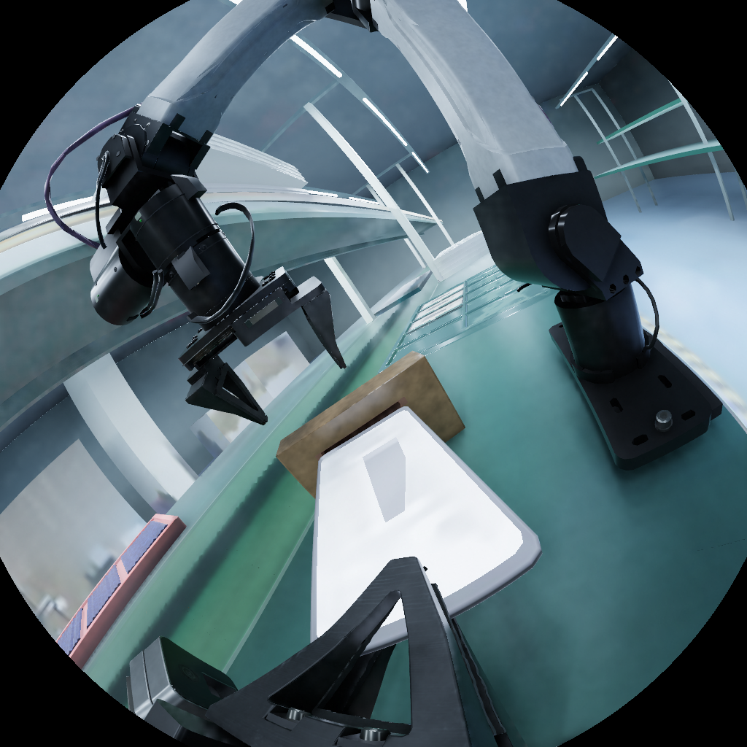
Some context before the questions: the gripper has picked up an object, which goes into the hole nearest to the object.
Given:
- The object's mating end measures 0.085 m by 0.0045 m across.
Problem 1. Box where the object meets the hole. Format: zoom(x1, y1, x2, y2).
zoom(200, 340, 470, 610)
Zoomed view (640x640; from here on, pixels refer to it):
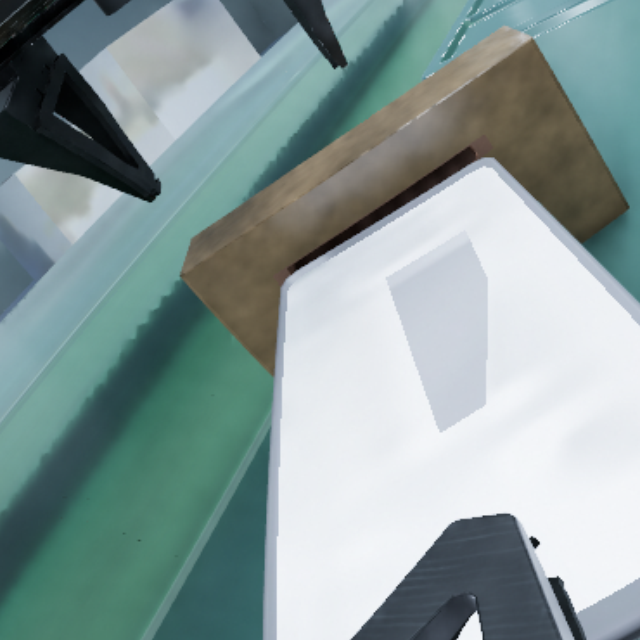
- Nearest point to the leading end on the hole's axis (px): [391, 243]
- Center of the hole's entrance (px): [381, 214]
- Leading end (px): [387, 222]
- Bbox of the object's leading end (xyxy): [291, 158, 485, 282]
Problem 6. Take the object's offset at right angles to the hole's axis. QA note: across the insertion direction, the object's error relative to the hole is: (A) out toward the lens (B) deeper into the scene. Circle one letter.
A
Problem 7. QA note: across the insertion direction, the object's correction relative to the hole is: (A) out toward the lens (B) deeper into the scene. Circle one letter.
B
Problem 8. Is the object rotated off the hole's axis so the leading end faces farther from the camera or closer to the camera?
Farther
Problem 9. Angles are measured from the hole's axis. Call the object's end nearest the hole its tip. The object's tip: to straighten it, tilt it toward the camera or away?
Toward, by 3.1°.
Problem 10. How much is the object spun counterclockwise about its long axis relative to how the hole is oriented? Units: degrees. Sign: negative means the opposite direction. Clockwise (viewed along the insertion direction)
-2.5
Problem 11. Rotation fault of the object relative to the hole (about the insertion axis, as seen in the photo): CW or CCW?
CW
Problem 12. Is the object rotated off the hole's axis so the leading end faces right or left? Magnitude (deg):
Right, 0.7 degrees
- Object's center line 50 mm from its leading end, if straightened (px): [412, 292]
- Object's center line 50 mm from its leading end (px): [407, 285]
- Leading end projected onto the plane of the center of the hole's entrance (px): [378, 194]
